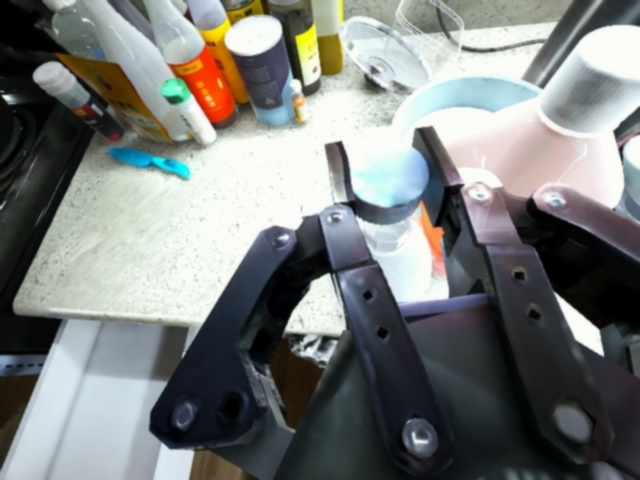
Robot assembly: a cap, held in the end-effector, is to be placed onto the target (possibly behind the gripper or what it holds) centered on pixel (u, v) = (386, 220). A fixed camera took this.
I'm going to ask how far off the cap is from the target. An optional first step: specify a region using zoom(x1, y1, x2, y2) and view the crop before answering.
zoom(290, 140, 440, 290)
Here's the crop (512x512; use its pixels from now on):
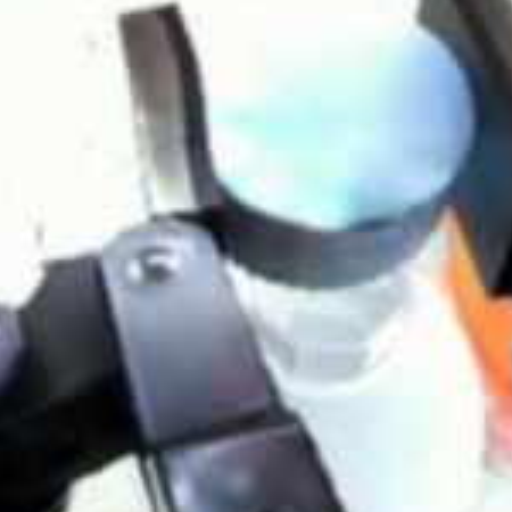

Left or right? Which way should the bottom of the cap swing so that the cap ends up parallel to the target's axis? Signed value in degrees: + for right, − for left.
0

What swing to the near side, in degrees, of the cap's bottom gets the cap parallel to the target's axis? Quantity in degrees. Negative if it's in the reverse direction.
-1

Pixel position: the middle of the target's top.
[329, 275]

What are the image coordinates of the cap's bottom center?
[315, 177]

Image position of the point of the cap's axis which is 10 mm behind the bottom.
[323, 129]

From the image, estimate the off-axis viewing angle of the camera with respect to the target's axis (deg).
27°

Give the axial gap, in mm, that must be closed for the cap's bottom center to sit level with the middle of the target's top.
28.4 mm

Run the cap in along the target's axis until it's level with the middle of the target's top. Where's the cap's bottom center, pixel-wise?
[298, 276]

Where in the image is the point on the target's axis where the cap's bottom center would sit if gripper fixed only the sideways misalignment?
[352, 175]
